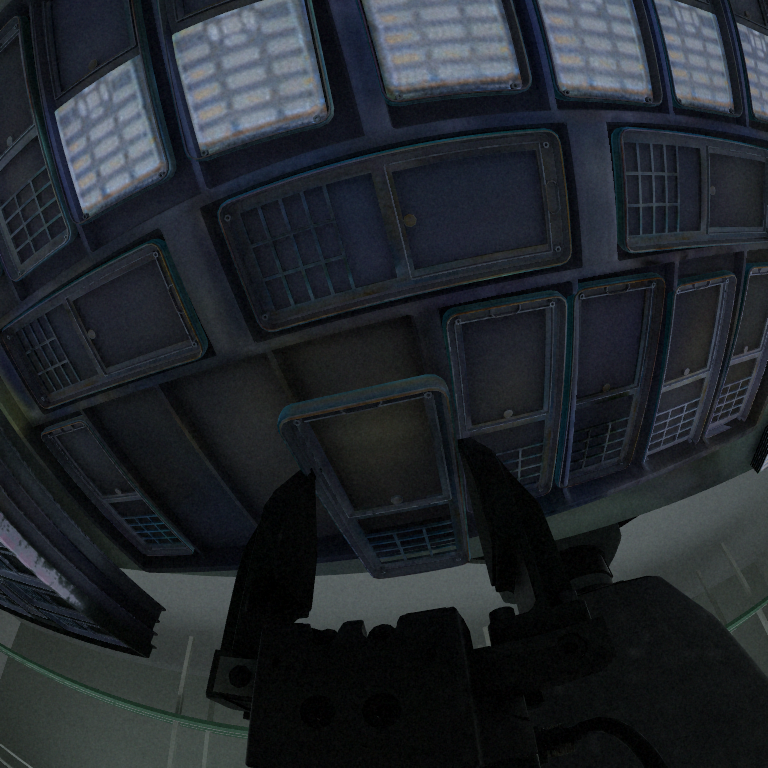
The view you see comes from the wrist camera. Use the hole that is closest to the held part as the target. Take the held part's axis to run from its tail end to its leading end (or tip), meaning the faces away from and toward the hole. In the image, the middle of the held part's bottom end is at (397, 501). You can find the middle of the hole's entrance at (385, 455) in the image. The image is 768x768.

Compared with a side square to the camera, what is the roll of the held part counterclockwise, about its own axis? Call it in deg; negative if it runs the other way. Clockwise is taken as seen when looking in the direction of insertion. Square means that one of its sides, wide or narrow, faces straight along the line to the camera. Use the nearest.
8
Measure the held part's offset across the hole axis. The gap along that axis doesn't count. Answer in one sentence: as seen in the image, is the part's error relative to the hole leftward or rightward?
Its error is rightward.
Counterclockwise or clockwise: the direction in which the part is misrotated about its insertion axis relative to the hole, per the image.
clockwise
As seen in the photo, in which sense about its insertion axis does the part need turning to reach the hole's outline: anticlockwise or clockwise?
anticlockwise
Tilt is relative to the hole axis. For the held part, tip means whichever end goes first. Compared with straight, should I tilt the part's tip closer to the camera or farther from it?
Farther from the camera.
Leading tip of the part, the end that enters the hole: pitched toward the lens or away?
Toward the lens
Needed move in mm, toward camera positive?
-3.1 mm
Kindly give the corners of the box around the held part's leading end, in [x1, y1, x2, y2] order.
[276, 368, 468, 568]
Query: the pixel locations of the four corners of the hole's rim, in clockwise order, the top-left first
(270, 350), (413, 310), (461, 521), (368, 541)
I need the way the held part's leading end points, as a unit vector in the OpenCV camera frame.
[-0.06, -0.61, 0.79]
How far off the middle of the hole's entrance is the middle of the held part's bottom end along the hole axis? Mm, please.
32.3 mm
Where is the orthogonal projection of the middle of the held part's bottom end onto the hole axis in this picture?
(389, 506)
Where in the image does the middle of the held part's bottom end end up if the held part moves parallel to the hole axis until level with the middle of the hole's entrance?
(392, 450)
